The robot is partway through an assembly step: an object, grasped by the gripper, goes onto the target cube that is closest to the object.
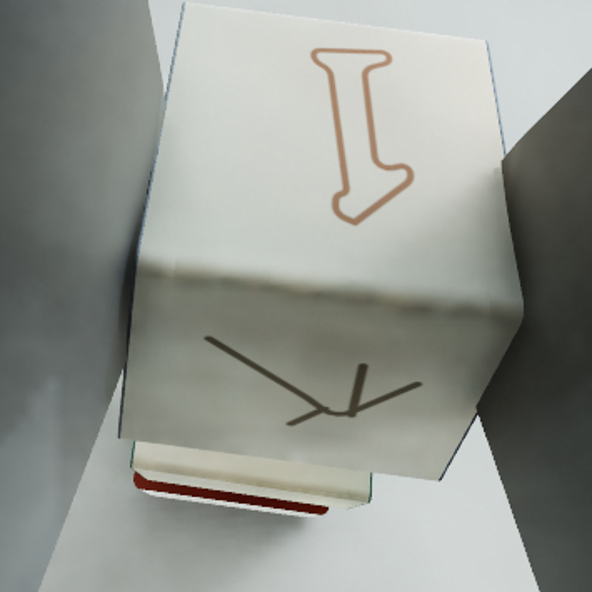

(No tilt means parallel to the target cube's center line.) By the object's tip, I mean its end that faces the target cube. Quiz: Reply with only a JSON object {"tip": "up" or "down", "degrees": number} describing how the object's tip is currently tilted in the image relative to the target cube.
{"tip": "down", "degrees": 19.5}
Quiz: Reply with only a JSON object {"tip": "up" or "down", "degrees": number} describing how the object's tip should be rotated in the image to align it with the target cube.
{"tip": "up", "degrees": 19.5}
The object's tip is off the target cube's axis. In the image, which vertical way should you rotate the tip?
Up
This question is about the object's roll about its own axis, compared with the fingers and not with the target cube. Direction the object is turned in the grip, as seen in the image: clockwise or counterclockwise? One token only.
counterclockwise
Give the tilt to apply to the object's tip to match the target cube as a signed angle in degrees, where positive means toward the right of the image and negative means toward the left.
+4.7°
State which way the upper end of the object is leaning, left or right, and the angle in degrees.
Right, 4.7 degrees
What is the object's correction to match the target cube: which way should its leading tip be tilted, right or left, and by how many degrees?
Right, 4.7 degrees
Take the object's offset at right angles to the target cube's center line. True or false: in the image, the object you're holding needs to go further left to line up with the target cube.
True
